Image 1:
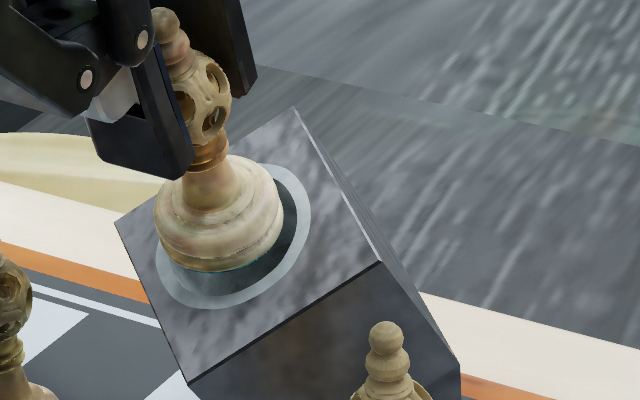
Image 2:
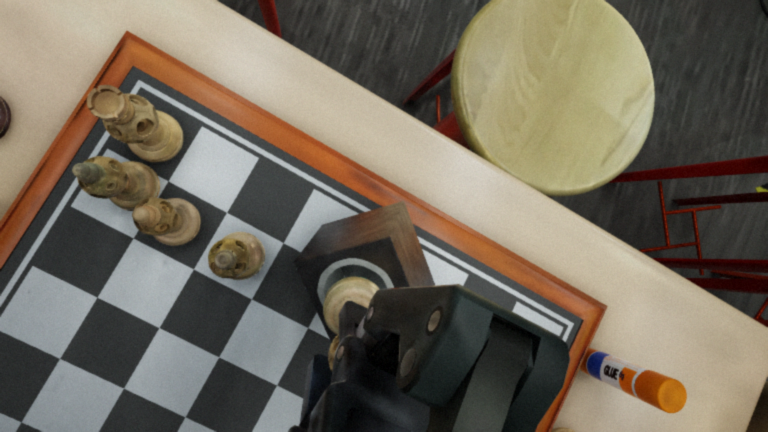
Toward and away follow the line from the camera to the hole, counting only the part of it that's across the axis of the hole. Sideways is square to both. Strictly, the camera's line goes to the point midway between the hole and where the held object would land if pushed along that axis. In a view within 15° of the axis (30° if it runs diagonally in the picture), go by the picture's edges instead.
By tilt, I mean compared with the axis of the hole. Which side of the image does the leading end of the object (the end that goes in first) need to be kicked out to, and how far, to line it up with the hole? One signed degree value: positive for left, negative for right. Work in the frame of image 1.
-15°
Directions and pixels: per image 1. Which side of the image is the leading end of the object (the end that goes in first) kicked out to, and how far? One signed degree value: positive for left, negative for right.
15°
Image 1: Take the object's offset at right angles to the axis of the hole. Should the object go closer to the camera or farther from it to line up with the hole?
Farther
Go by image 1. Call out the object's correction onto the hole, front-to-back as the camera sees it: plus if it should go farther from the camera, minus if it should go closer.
+1.4 mm
